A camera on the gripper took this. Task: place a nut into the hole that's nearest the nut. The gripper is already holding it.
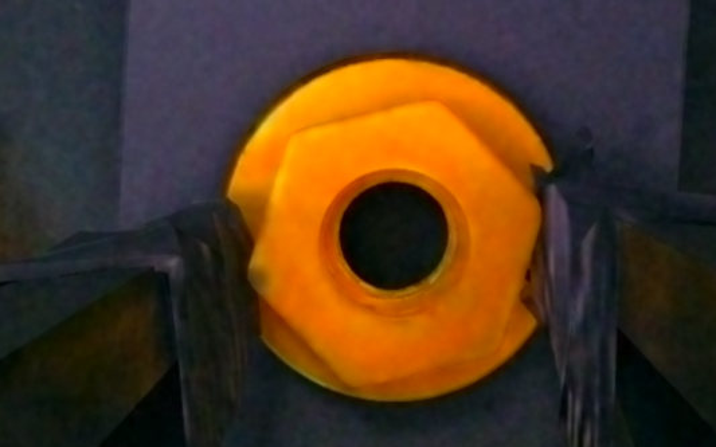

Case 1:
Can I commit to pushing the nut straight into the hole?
Yes. It's lined up and straight, so slide it straight in.
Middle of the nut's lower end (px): (393, 230)
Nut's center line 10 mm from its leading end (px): (394, 241)
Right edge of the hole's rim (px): (563, 223)
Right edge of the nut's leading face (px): (565, 230)
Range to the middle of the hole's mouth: 11.7 cm
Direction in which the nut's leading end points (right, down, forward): [0.02, -0.05, 1.00]
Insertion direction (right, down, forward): [0.01, -0.03, 1.00]
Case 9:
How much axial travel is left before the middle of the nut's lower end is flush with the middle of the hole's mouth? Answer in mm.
Can't tell exactly from nearly end-on: roughly 3 to 16 mm. A look from the side would help.
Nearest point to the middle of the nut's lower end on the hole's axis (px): (392, 227)
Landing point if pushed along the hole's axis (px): (393, 226)
